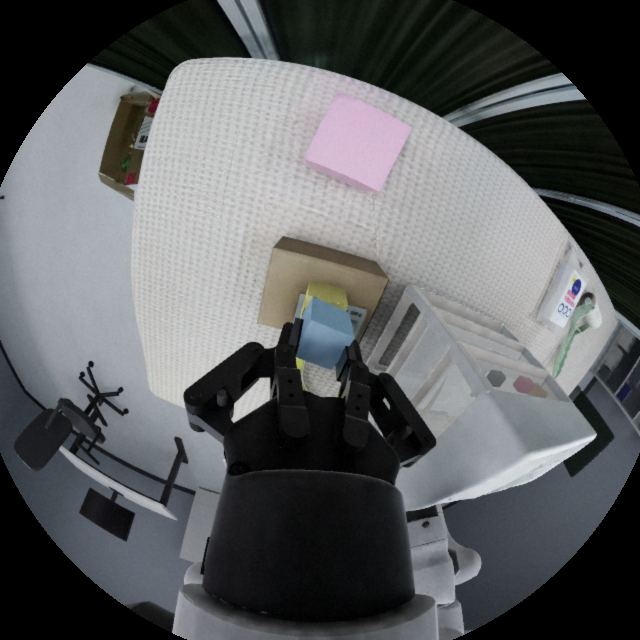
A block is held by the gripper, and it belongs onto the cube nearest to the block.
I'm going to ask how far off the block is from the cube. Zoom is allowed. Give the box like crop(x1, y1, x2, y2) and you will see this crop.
crop(250, 270, 350, 370)
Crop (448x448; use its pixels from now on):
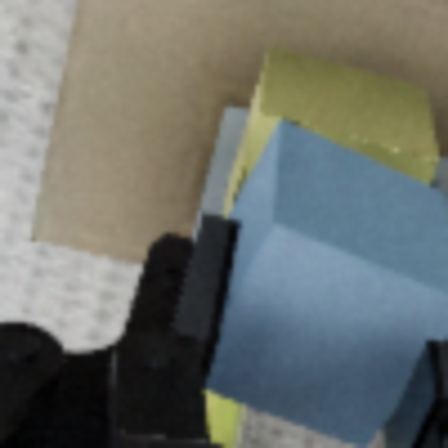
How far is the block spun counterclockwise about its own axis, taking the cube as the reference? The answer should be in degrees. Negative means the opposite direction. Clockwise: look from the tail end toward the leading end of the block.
-10
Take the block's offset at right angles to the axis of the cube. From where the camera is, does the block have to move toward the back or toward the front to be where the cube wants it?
back
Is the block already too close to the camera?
Yes
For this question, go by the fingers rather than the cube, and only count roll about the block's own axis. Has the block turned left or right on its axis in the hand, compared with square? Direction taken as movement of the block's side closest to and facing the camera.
right
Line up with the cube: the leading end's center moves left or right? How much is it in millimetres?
right, 0.3 mm
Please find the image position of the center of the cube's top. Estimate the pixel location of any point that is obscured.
(323, 215)
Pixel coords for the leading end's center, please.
(321, 227)
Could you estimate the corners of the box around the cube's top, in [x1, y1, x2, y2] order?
[212, 110, 440, 309]
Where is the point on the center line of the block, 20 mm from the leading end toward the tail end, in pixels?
(322, 290)
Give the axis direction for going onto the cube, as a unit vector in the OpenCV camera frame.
[0.00, -0.50, 0.86]
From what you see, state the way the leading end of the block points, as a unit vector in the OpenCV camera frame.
[0.00, -0.52, 0.85]
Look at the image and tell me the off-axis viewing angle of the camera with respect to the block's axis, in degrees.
32°
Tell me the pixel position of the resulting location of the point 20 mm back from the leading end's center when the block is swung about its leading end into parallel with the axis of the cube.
(322, 288)
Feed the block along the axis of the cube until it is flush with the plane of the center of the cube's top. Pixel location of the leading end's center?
(321, 205)
